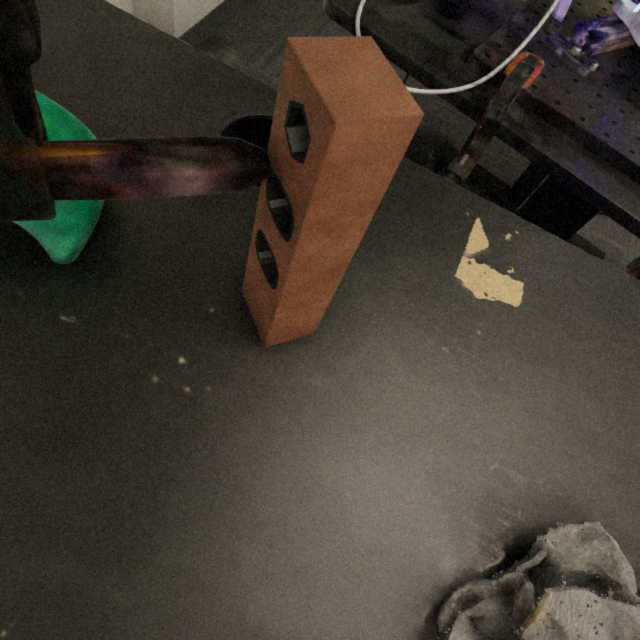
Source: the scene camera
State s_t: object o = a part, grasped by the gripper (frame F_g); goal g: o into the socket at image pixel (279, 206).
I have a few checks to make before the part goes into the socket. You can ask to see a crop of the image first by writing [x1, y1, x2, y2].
[30, 0, 360, 330]
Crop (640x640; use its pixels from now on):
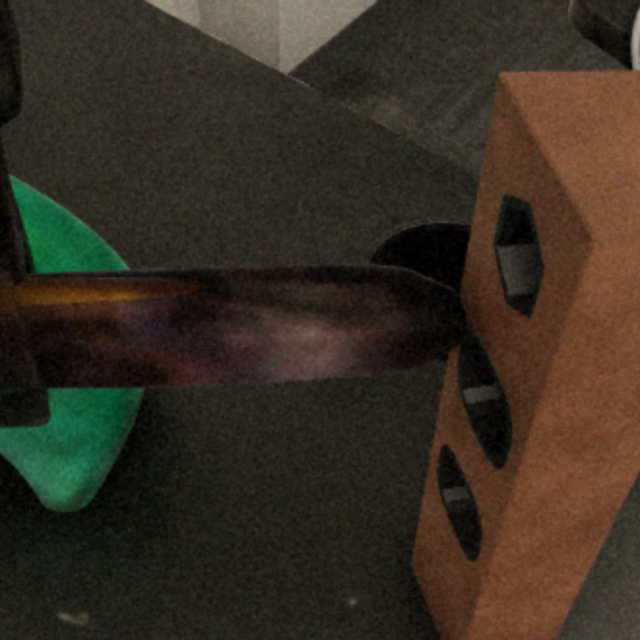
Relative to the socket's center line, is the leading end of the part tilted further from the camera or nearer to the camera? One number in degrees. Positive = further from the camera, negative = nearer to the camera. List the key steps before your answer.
If it were straight, the part would be seen about 70° from end-on
It's seen about 73° from end-on
Its back end leans 73 - 70 = 3° further from the camera, so its leading end points nearer to the camera
=> -3
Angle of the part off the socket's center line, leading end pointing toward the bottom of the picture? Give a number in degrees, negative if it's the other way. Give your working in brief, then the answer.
Leading end at (459, 317)
50 mm back along its center line: (195, 320)
If it were straight, that would be at (201, 348)
The difference has a component of 29.2 px toward the top of the picture
At about 5.88 px/mm, that's 29.2 / 5.88 = 5.0 mm
Its back end leans asin(5.0 / 50) = 6° that way, so its leading end points toward the bottom of the picture
=> 6
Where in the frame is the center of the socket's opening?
(483, 400)
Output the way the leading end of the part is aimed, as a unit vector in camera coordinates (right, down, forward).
[0.92, -0.14, 0.36]
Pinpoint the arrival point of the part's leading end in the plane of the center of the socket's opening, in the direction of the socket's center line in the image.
(469, 315)
